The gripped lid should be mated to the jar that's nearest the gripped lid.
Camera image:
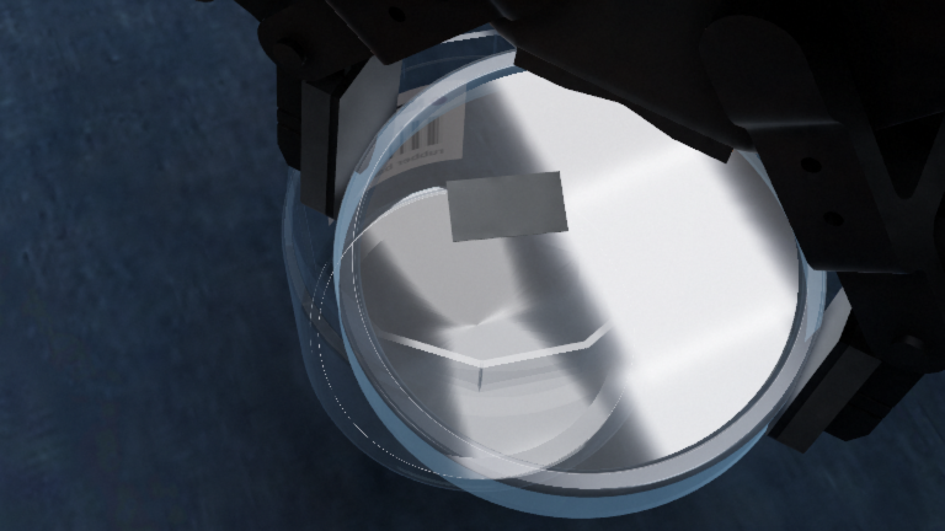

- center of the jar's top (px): (489, 185)
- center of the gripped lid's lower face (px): (572, 284)
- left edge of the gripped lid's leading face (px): (342, 249)
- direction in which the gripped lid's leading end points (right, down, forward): [-0.01, 0.39, 0.92]
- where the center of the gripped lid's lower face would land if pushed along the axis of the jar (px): (567, 306)
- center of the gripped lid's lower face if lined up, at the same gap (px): (491, 160)
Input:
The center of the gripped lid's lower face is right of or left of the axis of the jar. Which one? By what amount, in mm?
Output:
18.1 mm right
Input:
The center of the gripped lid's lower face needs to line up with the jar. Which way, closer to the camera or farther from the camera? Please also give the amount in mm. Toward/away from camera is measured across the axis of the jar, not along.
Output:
23.2 mm farther
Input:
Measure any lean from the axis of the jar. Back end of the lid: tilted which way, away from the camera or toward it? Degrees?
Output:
Toward the camera, 5°
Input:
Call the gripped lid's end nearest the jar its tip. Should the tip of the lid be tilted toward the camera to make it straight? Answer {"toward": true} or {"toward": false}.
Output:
{"toward": true}
